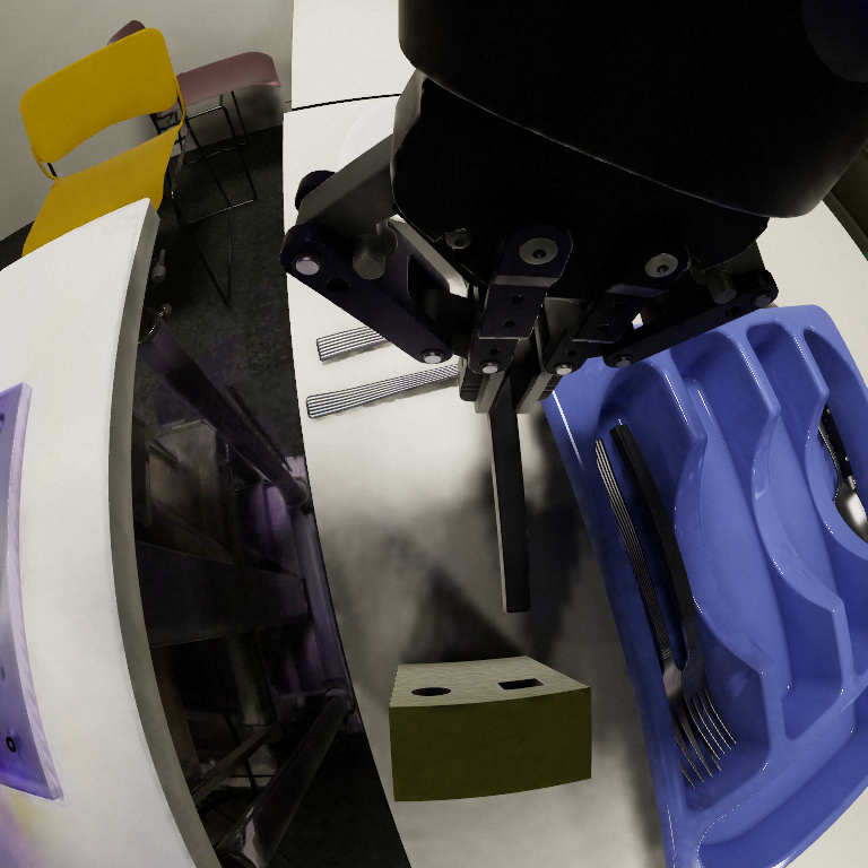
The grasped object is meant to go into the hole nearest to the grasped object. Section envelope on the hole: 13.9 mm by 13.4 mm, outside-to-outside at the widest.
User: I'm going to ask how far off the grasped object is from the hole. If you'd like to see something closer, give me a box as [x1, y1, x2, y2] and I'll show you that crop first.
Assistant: [410, 530, 610, 730]
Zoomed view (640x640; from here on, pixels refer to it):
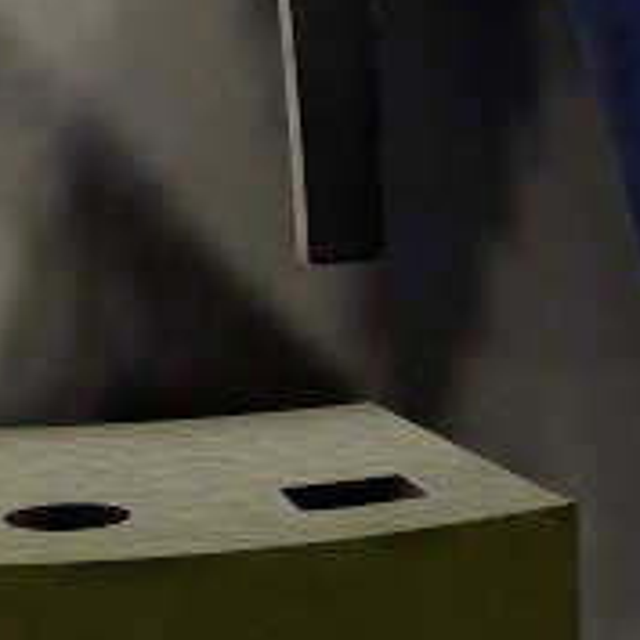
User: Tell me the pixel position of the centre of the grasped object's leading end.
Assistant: [340, 261]
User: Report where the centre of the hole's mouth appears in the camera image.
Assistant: [352, 492]
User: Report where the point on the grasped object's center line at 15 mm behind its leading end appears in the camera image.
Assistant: [333, 129]
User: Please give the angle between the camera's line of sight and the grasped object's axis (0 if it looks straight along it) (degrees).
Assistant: 86
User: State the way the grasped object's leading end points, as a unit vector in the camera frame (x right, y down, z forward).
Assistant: [0.04, 0.94, -0.34]
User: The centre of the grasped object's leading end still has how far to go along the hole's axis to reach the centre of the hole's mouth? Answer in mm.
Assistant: 25.9 mm
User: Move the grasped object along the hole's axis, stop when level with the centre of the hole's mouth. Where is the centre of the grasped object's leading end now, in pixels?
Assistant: [351, 483]
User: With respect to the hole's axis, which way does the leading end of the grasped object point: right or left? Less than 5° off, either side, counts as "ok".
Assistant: ok
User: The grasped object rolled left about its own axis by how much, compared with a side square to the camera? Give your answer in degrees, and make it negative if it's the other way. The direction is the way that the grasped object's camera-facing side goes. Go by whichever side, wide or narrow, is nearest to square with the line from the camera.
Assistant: -11
